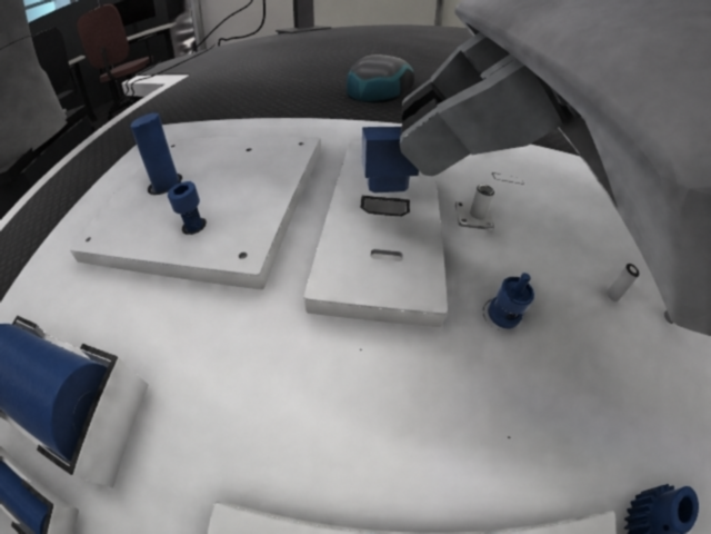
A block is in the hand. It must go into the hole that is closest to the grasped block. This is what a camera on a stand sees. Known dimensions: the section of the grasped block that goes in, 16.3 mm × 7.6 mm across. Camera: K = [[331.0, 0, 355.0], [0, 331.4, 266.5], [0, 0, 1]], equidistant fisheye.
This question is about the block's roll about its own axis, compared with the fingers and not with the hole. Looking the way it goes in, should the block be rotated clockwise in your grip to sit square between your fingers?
Yes
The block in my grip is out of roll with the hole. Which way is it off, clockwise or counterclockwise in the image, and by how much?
Counterclockwise, by 14°.
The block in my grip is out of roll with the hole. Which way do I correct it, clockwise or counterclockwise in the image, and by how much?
Clockwise, by 14°.
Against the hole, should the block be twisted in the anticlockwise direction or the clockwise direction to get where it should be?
clockwise
